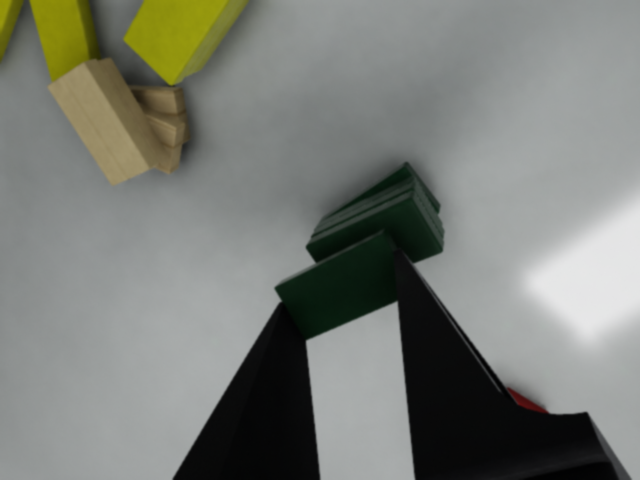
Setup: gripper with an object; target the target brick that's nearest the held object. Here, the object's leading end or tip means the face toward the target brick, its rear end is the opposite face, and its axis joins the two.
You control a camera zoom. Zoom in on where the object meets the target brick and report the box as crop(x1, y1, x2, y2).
crop(200, 80, 500, 380)
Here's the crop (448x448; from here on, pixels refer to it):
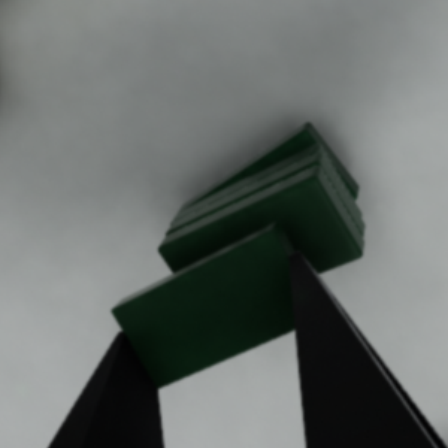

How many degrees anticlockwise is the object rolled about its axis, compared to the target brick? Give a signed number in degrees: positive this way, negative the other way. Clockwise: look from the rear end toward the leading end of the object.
1

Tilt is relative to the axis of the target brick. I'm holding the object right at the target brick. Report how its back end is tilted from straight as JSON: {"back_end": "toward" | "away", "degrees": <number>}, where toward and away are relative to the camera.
{"back_end": "toward", "degrees": 12}

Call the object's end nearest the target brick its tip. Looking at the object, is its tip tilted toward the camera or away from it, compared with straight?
away

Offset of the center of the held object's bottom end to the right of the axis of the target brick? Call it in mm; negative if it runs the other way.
-2.9

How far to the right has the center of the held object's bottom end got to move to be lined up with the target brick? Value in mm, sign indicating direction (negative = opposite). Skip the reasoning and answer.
2.9

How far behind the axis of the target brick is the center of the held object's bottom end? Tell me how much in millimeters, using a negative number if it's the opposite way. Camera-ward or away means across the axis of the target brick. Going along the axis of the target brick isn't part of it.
11.3

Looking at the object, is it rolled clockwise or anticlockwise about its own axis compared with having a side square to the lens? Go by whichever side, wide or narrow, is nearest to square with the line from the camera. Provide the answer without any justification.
Clockwise

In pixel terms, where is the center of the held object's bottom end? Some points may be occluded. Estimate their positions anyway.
[219, 302]

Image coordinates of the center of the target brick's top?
[254, 254]

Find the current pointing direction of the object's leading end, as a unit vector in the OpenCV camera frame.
[0.29, -0.29, 0.91]

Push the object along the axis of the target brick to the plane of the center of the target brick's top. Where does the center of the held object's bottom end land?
[226, 287]
